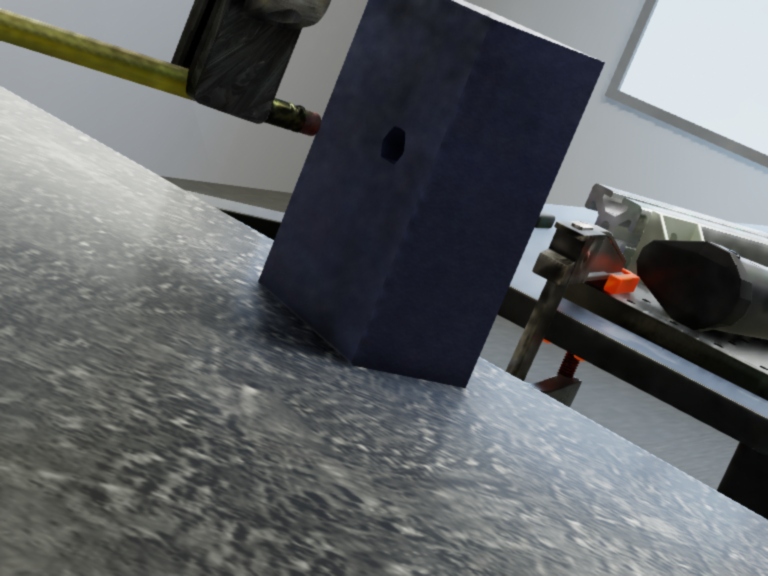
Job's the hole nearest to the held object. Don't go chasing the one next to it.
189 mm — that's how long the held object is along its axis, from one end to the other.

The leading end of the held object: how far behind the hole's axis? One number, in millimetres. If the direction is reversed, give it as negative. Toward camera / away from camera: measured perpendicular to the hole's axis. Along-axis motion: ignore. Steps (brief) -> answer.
Leading end at [315, 125], hole at [393, 146]
Gap along the axis ≈ 17.2 mm
Pushed straight in, it lands at [368, 141]
Its miss has a component of 24.8 px away from the viewer
Scale that way ≈ 2.17 px/mm
Offset = 24.8 / 2.17 = 11.4 mm
=> 11.4

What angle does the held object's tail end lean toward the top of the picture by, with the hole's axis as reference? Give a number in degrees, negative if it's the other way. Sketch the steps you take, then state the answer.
Leading end at [315, 125]
50 mm back along its center line: [145, 71]
If it were straight, that would be at [145, 73]
The difference has a component of 1.4 px toward the top of the picture
At about 4.2 px/mm, that's 1.4 / 4.2 = 0.3 mm
Its tail end leans asin(0.3 / 50) = 0° that way
=> 0

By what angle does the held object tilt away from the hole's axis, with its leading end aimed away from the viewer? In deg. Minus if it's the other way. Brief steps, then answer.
Leading end at [315, 125]
50 mm back along its center line: [145, 71]
If it were straight, that would be at [145, 73]
The difference has a component of 0.6 px away from the viewer
At about 1.84 px/mm, that's 0.6 / 1.84 = 0.3 mm
Its tail end leans asin(0.3 / 50) = 0° that way
=> 0
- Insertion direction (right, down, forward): [0.79, 0.19, 0.59]
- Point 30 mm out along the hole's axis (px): [297, 117]
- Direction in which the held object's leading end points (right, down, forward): [0.79, 0.20, 0.58]
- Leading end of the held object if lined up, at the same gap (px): [339, 130]
